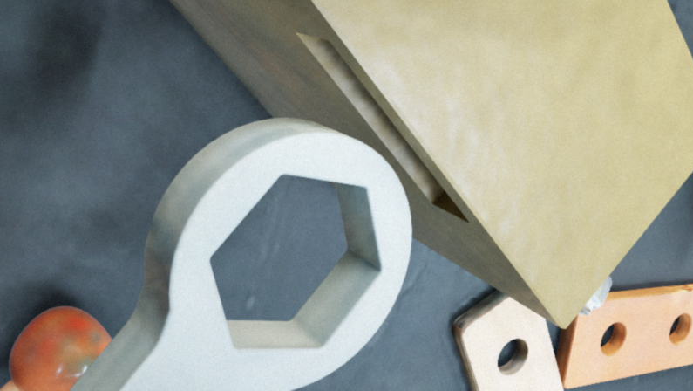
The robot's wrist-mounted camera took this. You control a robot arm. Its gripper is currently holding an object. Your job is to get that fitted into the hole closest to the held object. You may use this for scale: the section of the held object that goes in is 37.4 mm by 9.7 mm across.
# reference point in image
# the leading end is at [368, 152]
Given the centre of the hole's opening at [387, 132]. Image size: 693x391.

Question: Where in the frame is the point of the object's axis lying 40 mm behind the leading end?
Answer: [185, 380]
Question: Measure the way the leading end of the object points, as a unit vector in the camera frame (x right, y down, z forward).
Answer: [0.61, -0.76, 0.22]
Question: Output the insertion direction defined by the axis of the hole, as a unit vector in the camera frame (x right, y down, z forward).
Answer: [0.67, -0.71, 0.22]
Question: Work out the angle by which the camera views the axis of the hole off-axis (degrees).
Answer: 76°
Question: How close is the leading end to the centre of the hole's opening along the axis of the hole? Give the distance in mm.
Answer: 4 mm
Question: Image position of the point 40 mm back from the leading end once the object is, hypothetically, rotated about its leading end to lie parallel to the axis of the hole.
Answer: [167, 364]
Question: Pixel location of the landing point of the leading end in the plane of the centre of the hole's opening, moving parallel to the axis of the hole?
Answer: [386, 133]
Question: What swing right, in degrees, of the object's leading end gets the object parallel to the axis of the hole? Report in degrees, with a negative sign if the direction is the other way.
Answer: +5
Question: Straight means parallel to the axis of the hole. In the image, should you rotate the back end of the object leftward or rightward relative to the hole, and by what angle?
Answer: Leftward, 5°
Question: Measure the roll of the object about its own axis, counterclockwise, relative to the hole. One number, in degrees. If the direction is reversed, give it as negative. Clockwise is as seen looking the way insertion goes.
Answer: -4
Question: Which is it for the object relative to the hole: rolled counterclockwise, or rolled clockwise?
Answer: Clockwise
